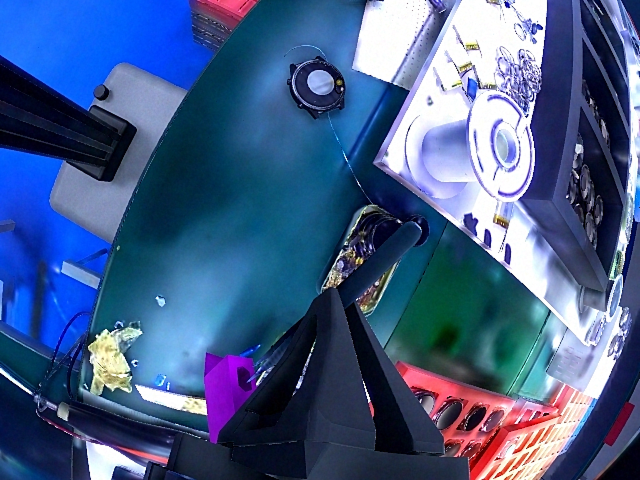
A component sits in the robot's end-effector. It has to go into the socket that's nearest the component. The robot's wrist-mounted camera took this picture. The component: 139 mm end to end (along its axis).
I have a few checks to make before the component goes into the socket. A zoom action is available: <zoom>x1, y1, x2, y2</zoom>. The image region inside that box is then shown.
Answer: <zoom>220, 310, 320, 410</zoom>
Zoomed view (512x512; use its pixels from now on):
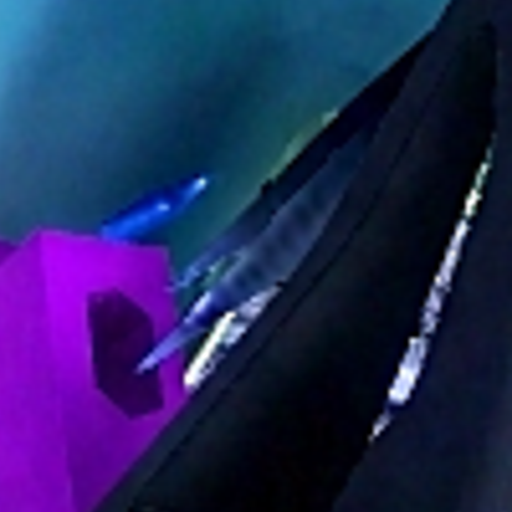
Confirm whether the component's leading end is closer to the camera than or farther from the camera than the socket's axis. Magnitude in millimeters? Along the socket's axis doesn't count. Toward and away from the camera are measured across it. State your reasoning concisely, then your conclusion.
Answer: Leading end at (153, 330), socket at (124, 352)
Gap along the axis ≈ 5.6 mm
Pushed straight in, it lands at (132, 345)
Its miss has a component of 11.1 px farther from the camera
Scale that way ≈ 6.06 px/mm
Offset = 11.1 / 6.06 = 1.8 mm
Answer: farther, 1.8 mm
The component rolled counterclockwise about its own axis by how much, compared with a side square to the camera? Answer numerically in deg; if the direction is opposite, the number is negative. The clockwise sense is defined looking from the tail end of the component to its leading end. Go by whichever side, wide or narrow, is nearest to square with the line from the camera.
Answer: +24
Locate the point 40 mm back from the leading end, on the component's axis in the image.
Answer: (316, 196)
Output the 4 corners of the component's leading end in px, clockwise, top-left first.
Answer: (165, 286), (172, 290), (140, 374), (132, 370)
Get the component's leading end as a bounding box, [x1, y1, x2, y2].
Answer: [132, 286, 172, 374]
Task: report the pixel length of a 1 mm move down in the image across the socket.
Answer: 7.8
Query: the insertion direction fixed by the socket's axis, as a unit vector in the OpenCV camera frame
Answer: [-0.62, 0.66, 0.42]
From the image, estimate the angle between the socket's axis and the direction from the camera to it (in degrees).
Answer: 36°
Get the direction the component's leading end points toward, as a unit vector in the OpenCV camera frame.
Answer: [-0.60, 0.66, 0.45]
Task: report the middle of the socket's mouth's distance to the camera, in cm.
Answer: 20.2 cm
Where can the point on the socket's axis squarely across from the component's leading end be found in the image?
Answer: (144, 337)
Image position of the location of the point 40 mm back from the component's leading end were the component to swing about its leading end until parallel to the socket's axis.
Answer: (326, 194)
